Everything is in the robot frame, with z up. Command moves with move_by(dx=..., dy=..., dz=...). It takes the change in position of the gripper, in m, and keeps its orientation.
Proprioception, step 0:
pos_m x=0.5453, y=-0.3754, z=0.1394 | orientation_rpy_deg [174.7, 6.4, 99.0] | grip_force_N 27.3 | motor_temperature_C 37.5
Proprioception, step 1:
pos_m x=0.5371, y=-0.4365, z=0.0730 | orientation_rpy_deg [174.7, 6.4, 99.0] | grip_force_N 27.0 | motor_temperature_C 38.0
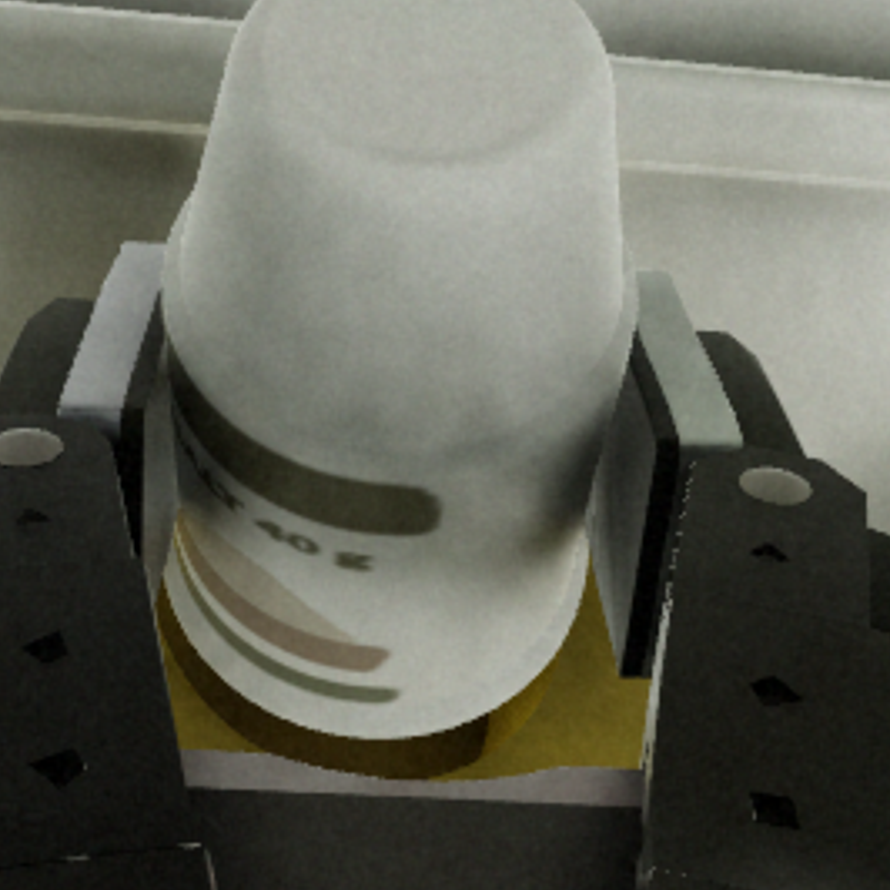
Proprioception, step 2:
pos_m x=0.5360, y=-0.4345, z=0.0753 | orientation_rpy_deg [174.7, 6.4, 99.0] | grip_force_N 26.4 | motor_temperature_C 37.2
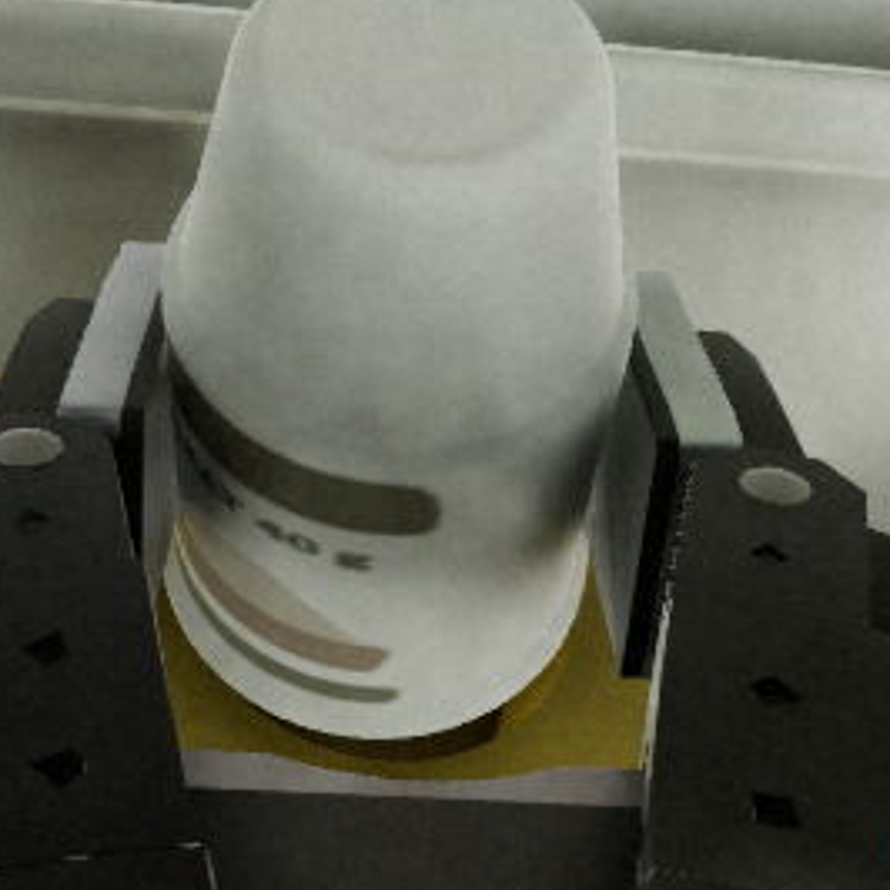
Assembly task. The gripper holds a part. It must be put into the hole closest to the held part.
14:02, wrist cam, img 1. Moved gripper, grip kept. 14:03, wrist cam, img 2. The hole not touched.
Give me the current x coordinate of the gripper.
0.5360 m
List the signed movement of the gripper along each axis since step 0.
x=-0.0093, y=-0.0591, z=-0.0641
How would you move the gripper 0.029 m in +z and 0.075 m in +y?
move_by(dx=0.0000, dy=0.0750, dz=0.0290)
